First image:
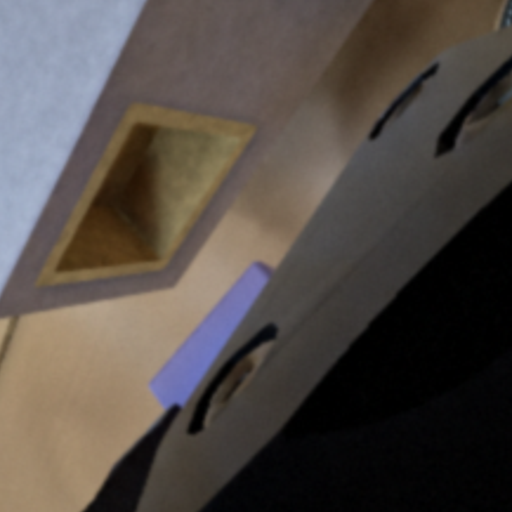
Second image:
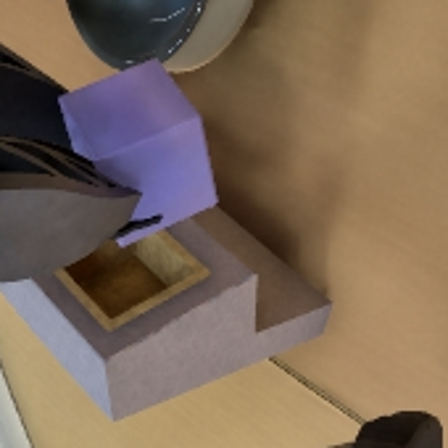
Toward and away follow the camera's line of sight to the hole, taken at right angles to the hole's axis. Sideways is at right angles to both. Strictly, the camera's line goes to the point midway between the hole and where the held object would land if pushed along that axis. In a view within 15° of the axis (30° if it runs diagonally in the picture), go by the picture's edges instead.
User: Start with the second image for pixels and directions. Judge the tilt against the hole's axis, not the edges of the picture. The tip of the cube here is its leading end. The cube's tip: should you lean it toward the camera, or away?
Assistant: toward
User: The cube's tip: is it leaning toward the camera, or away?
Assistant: away
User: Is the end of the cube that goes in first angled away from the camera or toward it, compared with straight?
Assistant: away
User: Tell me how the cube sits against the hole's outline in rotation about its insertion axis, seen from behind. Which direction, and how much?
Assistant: Clockwise, 13 degrees
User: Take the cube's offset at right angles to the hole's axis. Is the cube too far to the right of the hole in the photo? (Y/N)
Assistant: Y
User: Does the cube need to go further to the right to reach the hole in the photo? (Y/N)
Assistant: N
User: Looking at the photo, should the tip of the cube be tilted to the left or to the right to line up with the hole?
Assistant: To the left.
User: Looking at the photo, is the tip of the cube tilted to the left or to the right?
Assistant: To the right.
